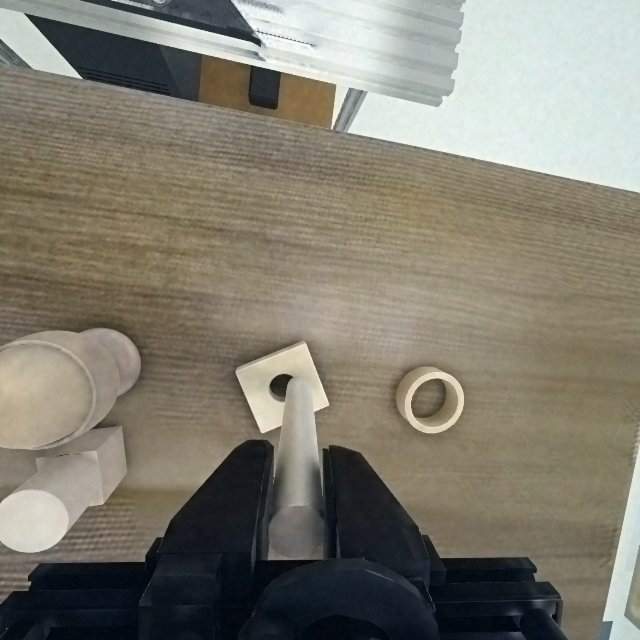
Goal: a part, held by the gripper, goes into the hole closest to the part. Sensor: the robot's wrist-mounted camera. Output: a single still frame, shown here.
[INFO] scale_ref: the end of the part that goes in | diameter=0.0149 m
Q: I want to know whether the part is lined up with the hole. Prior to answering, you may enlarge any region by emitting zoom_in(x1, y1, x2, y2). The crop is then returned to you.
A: zoom_in(240, 350, 350, 460)
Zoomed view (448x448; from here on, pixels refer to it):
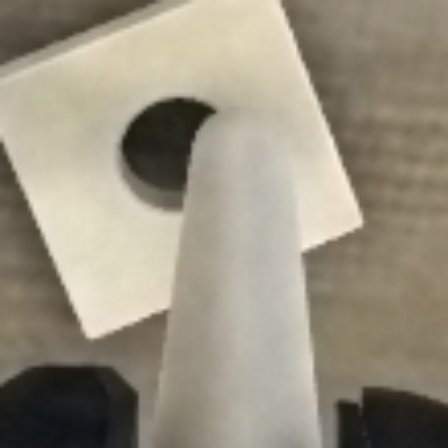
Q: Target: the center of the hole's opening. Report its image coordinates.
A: (177, 155)
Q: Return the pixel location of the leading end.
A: (241, 153)
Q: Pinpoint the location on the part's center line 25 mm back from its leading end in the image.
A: (242, 210)
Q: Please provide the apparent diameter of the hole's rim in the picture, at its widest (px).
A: 117
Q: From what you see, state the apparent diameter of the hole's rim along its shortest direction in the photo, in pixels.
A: 110
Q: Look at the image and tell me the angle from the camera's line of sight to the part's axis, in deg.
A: 17
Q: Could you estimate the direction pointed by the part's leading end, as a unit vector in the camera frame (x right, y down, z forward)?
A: [-0.07, -0.09, 0.99]
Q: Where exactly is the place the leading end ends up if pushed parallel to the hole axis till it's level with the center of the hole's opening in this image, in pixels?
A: (240, 148)
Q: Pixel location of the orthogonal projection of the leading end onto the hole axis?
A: (178, 159)
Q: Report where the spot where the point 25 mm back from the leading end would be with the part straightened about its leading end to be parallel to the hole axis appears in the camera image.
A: (258, 212)
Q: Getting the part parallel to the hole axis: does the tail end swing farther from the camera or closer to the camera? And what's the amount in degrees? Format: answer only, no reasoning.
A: 2 degrees farther
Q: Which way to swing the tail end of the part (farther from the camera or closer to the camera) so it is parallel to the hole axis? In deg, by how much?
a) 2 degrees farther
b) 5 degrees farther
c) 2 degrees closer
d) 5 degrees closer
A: a
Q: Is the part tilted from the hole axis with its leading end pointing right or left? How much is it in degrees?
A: 4 degrees right
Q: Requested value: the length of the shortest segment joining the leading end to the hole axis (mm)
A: 9.4
